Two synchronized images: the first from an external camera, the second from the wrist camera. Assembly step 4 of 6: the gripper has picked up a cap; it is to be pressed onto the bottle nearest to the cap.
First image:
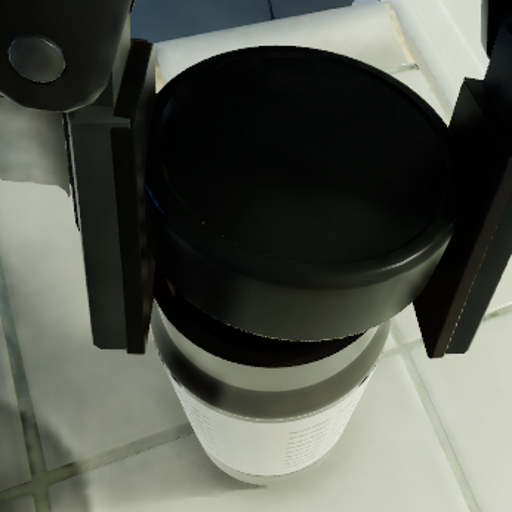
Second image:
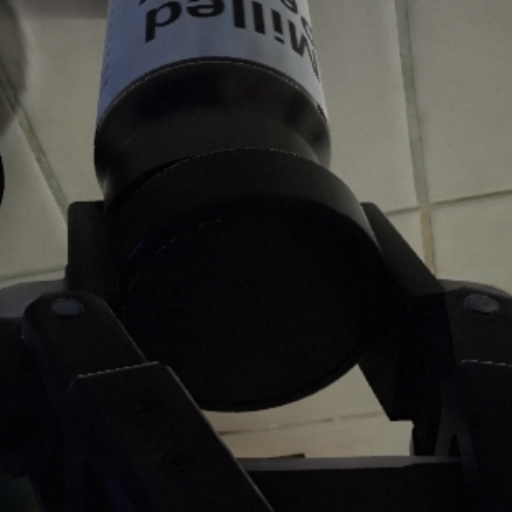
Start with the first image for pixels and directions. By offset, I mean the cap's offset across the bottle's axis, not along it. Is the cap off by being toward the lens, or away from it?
Away from the lens, 2.6 mm.
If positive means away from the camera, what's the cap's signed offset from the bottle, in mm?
+2.6 mm
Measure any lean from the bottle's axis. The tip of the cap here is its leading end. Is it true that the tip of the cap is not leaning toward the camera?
No
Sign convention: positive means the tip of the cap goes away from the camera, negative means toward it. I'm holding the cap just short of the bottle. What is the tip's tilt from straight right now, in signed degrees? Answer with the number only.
-9
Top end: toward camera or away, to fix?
toward
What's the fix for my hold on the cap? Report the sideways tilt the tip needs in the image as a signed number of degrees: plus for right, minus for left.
4°
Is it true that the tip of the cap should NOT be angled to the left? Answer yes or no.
yes
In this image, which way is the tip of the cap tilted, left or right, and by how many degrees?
Left, 4 degrees
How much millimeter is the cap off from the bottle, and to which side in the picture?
3.0 mm to the right
